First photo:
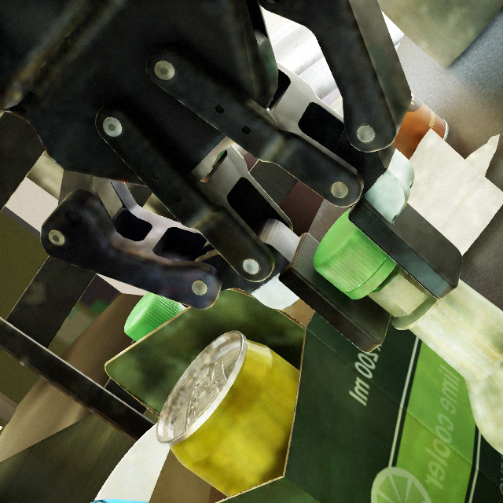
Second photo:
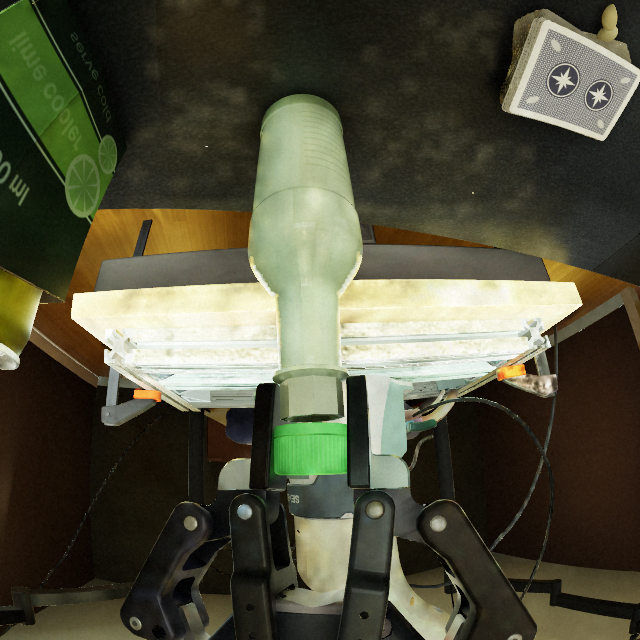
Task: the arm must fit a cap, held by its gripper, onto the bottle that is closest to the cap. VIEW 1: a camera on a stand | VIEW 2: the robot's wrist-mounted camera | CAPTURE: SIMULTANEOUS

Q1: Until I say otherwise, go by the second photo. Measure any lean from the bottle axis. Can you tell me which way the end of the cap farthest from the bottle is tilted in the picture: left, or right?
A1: Left
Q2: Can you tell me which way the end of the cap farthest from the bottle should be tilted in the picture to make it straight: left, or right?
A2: Right
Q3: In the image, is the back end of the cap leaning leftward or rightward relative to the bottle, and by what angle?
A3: Leftward, 2°
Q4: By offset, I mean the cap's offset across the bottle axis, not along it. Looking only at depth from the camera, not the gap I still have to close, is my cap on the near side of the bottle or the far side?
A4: It's on the far side.
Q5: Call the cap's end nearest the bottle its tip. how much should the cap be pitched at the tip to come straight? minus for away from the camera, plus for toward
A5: +2°
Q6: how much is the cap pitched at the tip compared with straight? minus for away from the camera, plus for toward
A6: -2°
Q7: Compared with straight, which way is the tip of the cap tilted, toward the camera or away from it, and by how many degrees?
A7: Away from the camera, 2°
